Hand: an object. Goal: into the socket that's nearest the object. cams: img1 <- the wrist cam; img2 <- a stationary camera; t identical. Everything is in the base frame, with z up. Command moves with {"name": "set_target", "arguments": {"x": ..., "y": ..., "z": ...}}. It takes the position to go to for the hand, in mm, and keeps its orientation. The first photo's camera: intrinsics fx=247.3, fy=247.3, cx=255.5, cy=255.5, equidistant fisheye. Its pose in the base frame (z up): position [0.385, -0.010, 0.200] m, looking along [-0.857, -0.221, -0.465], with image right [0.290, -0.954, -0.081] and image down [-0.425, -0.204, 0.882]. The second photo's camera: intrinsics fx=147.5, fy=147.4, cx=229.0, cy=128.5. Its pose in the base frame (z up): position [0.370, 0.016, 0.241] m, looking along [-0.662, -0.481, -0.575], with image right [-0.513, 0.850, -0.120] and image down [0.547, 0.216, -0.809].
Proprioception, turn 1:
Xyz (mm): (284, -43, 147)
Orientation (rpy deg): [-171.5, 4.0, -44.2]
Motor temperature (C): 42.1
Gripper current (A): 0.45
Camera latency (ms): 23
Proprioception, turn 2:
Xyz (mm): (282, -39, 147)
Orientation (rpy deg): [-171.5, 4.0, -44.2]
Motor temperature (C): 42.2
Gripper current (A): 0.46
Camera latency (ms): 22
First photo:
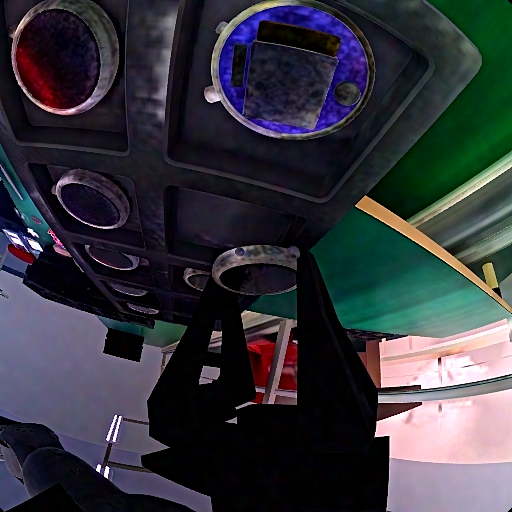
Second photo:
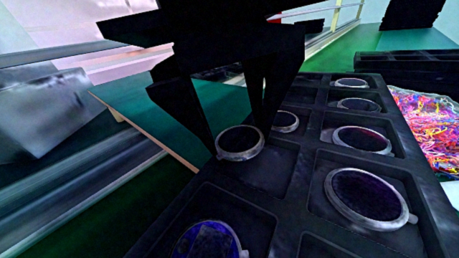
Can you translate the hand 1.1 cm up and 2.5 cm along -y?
{"name": "set_target", "arguments": {"x": 282, "y": -64, "z": 158}}
